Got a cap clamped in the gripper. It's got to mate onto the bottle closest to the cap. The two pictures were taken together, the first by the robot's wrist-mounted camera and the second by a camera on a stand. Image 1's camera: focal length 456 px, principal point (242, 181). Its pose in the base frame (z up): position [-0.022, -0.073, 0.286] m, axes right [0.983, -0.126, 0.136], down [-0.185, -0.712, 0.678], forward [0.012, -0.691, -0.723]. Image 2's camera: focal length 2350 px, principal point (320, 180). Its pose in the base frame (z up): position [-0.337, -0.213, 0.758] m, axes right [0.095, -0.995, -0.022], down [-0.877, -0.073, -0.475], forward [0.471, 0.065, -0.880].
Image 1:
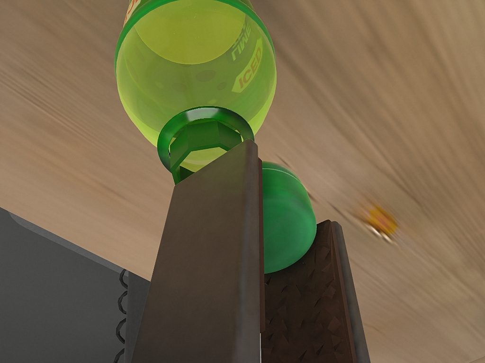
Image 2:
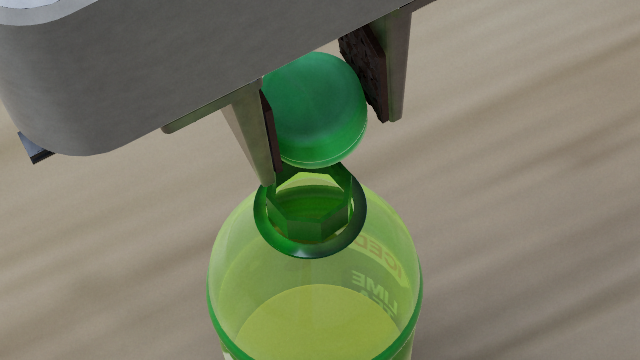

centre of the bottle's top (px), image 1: (210, 174)
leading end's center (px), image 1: (255, 202)
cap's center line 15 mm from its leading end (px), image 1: (263, 238)
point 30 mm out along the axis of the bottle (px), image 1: (220, 250)
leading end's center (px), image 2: (315, 122)
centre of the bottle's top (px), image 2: (308, 185)
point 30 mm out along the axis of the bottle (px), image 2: (305, 132)
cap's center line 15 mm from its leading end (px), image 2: (307, 94)
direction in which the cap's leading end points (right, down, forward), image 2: [0.14, 0.48, 0.86]
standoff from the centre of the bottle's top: 14.6 mm
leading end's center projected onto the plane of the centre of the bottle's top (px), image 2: (316, 148)
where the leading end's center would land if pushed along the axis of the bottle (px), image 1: (248, 169)
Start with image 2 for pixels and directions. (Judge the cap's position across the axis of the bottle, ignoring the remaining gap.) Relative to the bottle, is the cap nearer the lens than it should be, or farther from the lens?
Farther
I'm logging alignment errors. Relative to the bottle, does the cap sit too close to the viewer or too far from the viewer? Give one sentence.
It sits too far from the viewer.
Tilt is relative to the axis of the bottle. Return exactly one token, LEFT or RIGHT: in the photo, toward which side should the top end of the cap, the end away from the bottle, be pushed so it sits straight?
RIGHT
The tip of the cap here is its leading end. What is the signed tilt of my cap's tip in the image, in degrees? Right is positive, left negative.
7°
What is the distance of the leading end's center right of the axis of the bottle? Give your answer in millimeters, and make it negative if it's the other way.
2.7
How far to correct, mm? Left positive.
2.7 mm
